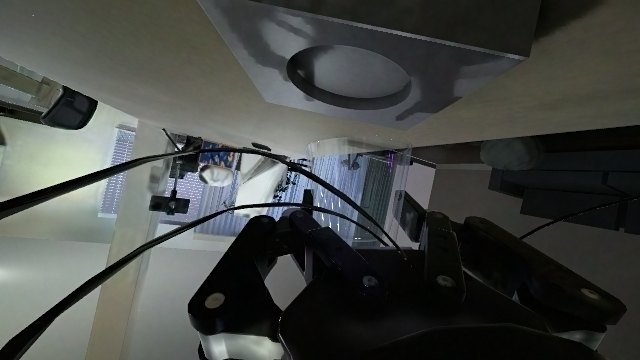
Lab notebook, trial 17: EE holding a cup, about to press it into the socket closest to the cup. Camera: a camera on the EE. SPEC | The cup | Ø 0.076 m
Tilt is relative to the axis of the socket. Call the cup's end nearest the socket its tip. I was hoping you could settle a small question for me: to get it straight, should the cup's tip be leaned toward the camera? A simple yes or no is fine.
Yes
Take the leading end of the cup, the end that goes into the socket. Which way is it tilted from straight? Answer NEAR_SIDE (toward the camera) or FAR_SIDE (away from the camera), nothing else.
FAR_SIDE
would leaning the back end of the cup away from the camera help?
yes
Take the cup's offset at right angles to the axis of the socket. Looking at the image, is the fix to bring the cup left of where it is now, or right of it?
The fix is to bring it left.
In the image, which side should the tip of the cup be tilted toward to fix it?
Right
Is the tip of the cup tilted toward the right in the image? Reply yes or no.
no
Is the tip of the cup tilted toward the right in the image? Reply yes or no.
no
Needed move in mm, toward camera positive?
22.8 mm
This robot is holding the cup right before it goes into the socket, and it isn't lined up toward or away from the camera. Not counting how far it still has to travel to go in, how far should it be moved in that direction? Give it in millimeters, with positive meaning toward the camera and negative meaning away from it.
+22.8 mm
